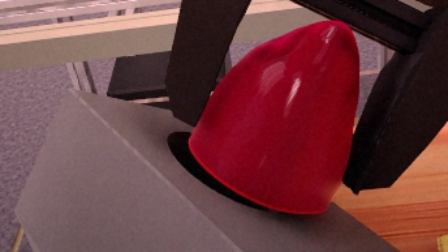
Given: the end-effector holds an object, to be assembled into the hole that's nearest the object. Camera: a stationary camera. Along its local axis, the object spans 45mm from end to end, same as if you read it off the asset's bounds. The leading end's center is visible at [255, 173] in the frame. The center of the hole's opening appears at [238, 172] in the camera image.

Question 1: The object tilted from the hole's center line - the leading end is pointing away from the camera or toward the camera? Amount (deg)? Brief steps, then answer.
If it were straight, the object would be seen about 75° from end-on
It's seen about 74° from end-on
Its tail end leans 75 - 74 = 1° toward the camera, so its leading end points away from the camera
Answer: Away, 1°
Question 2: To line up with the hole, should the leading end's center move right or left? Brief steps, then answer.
Leading end at [255, 173], hole at [238, 172]
Gap along the axis ≈ 2.2 mm
Pushed straight in, it lands at [252, 180]
Its miss has a component of 16.0 px right
Scale that way ≈ 3.79 px/mm
Offset = 16.0 / 3.79 = 4.2 mm
Answer: Left
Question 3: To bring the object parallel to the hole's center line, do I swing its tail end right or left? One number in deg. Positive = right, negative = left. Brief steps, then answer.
Leading end at [255, 173]
30 mm back along its center line: [306, 71]
If it were straight, that would be at [305, 71]
The difference has a component of 0.9 px right
At about 3.91 px/mm, that's 0.9 / 3.91 = 0.2 mm
Its tail end leans asin(0.2 / 30) = 0° that way
Answer: 0
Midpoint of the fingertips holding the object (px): [270, 146]
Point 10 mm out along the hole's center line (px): [254, 139]
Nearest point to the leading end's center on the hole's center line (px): [242, 165]
